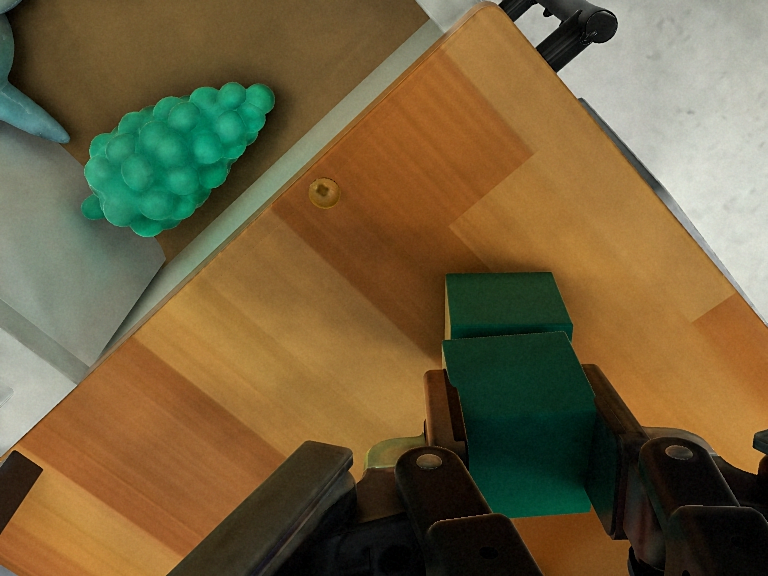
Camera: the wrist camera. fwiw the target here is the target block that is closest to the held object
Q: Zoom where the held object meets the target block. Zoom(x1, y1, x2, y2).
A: zoom(340, 250, 600, 510)
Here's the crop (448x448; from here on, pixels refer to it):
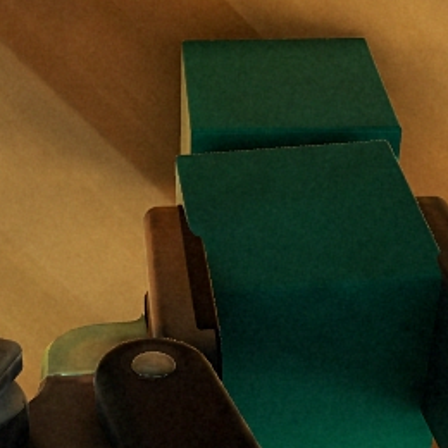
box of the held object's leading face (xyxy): [174, 137, 388, 318]
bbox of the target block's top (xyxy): [187, 128, 404, 298]
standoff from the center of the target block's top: 3.6 mm
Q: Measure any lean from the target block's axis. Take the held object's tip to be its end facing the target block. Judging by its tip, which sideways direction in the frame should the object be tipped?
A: Right
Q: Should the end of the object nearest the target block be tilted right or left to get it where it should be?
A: right
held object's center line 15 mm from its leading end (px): (300,301)
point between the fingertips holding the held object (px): (289,256)
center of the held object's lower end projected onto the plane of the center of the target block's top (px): (276,217)
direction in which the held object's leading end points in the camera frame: [-0.04, -0.49, 0.87]
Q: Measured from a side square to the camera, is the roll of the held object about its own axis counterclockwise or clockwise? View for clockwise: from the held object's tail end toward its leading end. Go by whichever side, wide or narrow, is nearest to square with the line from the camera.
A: clockwise
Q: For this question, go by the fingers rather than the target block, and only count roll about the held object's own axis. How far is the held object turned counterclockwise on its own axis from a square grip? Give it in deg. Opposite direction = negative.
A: 2
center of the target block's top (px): (291,216)
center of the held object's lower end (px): (279,231)
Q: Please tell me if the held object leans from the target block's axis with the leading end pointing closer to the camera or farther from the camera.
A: closer
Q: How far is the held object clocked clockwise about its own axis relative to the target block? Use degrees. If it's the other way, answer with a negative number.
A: -2
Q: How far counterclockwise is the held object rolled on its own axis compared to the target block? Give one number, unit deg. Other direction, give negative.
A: 2
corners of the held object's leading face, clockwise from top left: (174,153), (388,137), (375,303), (178,318)
